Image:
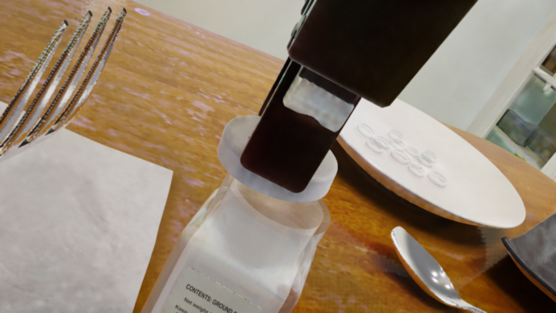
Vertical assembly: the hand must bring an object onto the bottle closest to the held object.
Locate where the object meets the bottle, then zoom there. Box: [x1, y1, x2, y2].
[170, 90, 370, 290]
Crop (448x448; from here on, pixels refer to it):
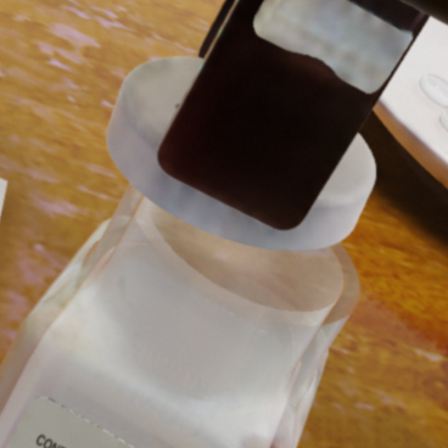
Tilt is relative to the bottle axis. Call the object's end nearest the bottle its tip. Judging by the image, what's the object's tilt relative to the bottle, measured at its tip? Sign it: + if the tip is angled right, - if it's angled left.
7°
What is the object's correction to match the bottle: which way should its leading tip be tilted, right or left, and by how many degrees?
Left, 7 degrees
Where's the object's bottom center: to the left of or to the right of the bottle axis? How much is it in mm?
Left, 7 mm
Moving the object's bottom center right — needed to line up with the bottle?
Yes
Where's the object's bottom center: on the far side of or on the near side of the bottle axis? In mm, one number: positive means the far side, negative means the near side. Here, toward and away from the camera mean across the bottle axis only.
10
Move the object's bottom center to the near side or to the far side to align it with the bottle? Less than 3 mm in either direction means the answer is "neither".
Near side
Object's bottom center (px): (233, 171)
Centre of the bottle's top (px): (247, 236)
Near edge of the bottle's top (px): (214, 296)
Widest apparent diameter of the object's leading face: 266 px
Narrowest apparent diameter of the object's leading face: 122 px
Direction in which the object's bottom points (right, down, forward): [-0.33, 0.83, 0.44]
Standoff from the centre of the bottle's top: 3 mm
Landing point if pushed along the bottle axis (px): (225, 186)
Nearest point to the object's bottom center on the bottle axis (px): (255, 221)
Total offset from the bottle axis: 12 mm
